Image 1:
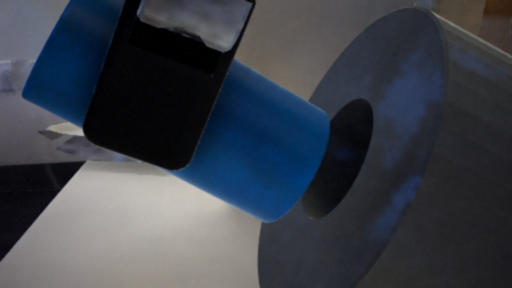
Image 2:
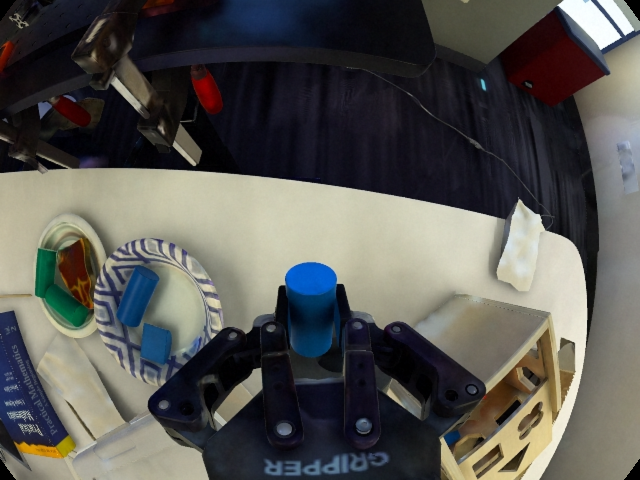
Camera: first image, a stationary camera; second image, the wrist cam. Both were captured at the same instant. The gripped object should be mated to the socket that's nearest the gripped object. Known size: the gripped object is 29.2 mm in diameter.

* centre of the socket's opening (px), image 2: (338, 354)
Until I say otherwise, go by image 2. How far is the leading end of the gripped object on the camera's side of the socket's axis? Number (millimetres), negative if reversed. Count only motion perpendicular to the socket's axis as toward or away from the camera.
1.4
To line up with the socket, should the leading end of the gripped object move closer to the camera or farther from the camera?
farther
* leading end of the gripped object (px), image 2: (311, 340)
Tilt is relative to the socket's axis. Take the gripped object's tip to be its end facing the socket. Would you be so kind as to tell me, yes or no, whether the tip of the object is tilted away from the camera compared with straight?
Yes
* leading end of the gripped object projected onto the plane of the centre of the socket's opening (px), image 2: (311, 354)
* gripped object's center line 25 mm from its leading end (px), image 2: (311, 318)
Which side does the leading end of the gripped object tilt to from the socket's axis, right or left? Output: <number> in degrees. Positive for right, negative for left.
-1.1
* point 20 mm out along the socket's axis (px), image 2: (339, 336)
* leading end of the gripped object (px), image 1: (293, 166)
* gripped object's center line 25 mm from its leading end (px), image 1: (200, 115)
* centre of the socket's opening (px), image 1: (335, 158)
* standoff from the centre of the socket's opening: 16.5 mm
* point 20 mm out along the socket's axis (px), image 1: (269, 128)
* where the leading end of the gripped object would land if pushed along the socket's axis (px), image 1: (353, 192)
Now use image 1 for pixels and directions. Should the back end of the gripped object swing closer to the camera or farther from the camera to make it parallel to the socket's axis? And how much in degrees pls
0.7° farther
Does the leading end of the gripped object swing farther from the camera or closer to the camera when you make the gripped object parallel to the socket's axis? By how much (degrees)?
0.7° closer
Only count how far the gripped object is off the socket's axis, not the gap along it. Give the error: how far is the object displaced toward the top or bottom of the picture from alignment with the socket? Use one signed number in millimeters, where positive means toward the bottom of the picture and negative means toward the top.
+6.1 mm
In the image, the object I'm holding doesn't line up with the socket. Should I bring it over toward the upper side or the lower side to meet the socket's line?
upper
